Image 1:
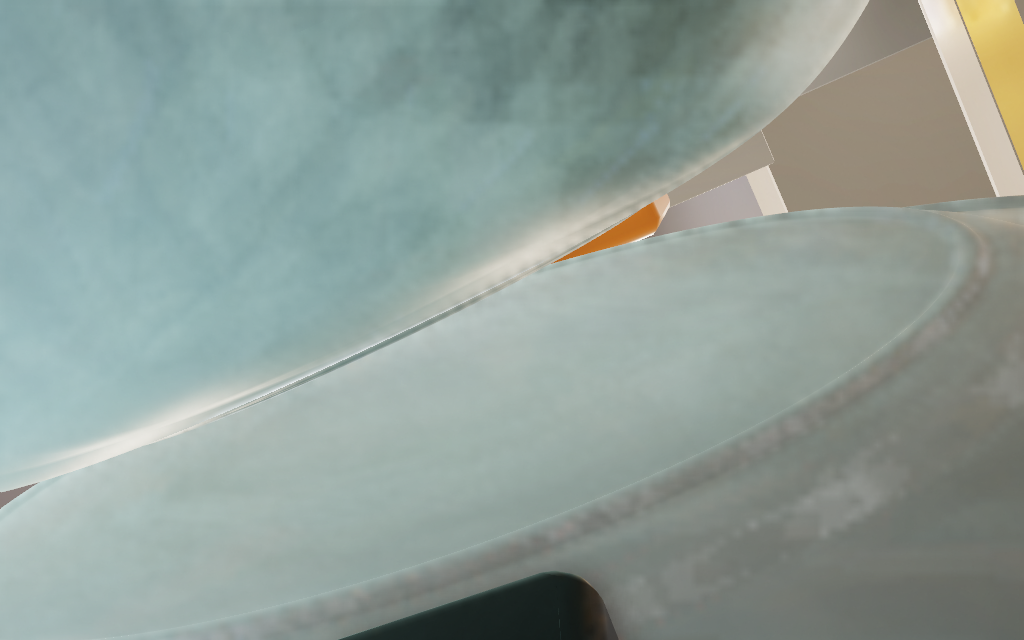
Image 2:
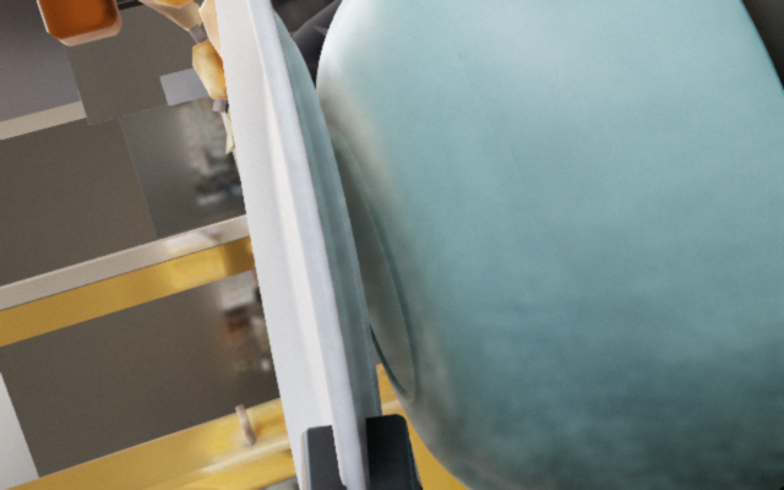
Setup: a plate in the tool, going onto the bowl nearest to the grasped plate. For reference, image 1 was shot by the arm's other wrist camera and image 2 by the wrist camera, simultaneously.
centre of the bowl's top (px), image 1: (390, 309)
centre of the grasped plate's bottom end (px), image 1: (444, 375)
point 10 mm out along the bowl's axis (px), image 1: (426, 384)
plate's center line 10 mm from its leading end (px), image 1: (470, 449)
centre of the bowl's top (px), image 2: (365, 271)
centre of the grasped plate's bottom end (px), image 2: (325, 284)
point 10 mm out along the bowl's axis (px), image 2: (328, 283)
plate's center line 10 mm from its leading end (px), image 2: (287, 292)
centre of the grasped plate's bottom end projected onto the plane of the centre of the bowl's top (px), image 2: (363, 272)
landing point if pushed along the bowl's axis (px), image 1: (407, 299)
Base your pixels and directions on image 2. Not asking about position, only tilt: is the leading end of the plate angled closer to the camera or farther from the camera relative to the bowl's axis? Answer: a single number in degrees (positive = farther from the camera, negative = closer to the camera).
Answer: +1
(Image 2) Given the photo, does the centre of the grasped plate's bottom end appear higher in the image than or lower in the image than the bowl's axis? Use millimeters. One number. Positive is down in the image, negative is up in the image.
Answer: 0
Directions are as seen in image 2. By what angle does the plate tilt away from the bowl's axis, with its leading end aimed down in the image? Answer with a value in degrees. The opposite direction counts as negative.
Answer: +7
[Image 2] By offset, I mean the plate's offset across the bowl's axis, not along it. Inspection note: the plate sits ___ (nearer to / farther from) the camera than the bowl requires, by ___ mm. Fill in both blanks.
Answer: Farther from, 4 mm
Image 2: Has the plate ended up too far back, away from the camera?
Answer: Yes
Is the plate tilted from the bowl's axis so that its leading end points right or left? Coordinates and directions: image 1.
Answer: right
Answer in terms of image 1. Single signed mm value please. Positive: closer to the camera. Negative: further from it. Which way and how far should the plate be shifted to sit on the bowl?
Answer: 3
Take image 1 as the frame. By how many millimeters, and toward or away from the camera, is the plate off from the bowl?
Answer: 3 mm away from the camera.
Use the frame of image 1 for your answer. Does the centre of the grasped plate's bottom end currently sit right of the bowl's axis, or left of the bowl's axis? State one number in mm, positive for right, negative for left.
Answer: +2
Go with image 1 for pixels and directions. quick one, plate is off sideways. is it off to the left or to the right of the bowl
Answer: to the right
